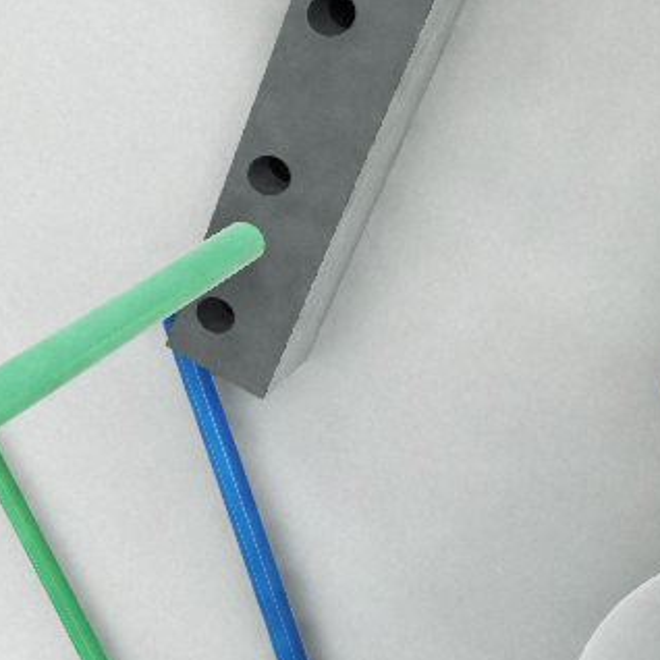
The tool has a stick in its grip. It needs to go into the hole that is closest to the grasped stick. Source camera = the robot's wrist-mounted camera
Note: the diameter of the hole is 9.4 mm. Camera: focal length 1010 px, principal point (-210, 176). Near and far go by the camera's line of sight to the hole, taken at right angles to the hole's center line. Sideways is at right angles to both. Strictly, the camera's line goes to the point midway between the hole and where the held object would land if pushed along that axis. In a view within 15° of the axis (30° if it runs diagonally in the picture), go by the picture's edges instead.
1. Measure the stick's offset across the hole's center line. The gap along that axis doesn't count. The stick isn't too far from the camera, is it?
No, it isn't.
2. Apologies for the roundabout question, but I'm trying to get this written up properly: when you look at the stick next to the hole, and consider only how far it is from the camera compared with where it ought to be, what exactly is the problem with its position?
It's too close to the camera
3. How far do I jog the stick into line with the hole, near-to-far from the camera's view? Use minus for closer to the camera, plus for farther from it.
+4 mm
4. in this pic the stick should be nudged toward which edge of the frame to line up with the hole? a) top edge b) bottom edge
a
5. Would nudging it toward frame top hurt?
No
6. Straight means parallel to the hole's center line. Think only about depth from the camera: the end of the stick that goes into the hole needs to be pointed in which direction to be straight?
Away from the camera
